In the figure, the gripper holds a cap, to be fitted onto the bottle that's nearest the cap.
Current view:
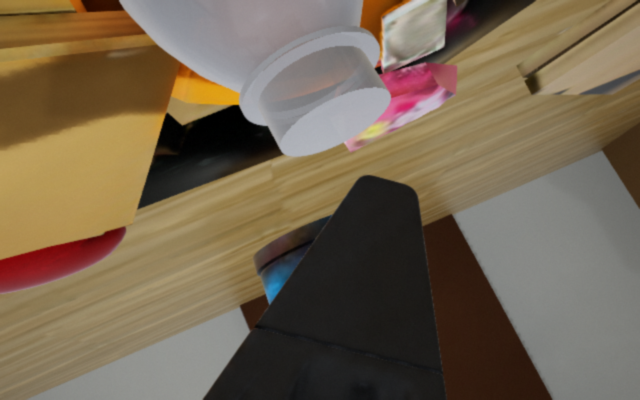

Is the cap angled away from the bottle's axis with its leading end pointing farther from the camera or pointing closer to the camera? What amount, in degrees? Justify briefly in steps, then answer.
If it were straight, the cap would be seen about 79° from end-on
It's seen about 78° from end-on
Its rear end leans 79 - 78 = 1° closer to the camera, so its leading end points farther from the camera
Answer: 1° farther

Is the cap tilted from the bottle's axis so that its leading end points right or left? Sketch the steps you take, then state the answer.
Leading end at (326, 235)
10 mm back along its center line: (343, 281)
If it were straight, that would be at (347, 279)
The difference has a component of 4.4 px left
At about 4.95 px/mm, that's 4.4 / 4.95 = 0.9 mm
Its rear end leans asin(0.9 / 10) = 5° that way, so its leading end points right
Answer: right

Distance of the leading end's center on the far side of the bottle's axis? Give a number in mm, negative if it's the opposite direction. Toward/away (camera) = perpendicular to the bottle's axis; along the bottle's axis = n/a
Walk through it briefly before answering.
Leading end at (326, 235), bottle at (335, 124)
Gap along the axis ≈ 20.2 mm
Pushed straight on, it lands at (286, 151)
Its miss has a component of 2.6 px farther from the camera
Scale that way ≈ 1.65 px/mm
Offset = 2.6 / 1.65 = 1.6 mm
Answer: +1.6
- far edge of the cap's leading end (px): (335, 246)
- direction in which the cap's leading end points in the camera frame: [-0.33, -0.90, 0.27]
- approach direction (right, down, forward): [-0.42, -0.87, 0.25]
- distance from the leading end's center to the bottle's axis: 12.1 mm
